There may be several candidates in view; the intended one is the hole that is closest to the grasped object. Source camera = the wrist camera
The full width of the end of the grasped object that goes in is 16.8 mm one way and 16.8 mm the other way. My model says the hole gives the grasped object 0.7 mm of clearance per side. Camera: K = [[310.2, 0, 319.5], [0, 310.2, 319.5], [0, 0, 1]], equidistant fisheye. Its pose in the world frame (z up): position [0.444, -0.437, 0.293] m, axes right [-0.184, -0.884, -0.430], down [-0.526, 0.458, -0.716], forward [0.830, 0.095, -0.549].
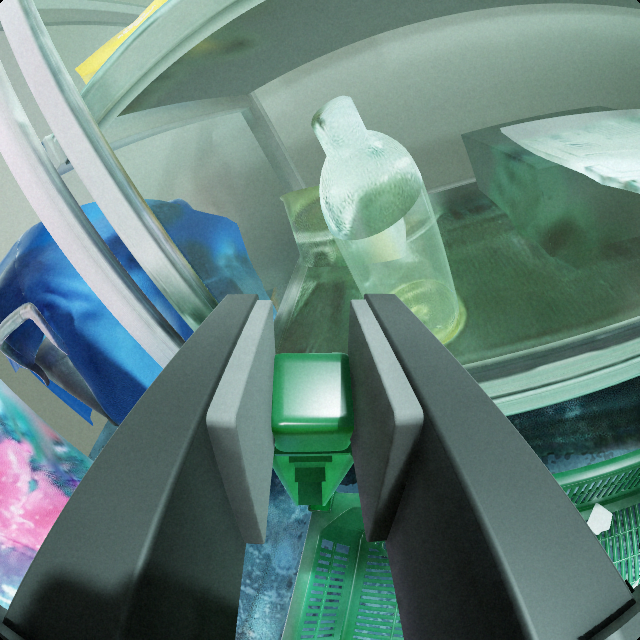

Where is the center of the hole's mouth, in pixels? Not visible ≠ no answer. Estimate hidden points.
(320, 499)
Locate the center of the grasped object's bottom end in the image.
(310, 494)
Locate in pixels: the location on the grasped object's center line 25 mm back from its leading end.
(310, 491)
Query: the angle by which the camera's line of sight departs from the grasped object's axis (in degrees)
6.0°
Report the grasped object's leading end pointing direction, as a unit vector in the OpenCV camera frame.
[-0.03, 0.62, 0.78]
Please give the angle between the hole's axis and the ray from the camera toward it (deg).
31.5°
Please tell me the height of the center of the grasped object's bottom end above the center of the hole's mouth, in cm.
1.85 cm
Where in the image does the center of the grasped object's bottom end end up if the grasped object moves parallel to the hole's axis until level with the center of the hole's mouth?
(320, 501)
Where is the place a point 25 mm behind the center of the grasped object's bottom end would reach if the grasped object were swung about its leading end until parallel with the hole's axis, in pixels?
(294, 484)
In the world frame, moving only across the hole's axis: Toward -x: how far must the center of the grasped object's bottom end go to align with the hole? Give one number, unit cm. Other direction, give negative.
-0.15
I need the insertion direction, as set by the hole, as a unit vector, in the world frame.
[0.00, 0.00, -1.00]
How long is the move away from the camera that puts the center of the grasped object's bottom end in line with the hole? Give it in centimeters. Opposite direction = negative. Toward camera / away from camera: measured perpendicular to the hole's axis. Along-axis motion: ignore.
0.06
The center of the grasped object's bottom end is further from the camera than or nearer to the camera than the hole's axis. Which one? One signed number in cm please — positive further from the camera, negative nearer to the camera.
-0.06
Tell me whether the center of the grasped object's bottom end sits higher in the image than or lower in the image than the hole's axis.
Lower
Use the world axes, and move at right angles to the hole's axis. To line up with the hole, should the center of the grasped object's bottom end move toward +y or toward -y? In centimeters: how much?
-y, 0.08 cm
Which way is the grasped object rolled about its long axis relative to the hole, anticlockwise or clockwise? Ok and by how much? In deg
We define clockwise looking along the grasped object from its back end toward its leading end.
Anticlockwise, 11.1°
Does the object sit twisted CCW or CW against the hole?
It sits twisted 11.1° CCW.
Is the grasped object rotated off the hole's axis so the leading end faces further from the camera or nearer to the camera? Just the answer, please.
Further
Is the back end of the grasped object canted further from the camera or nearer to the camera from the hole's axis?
Nearer
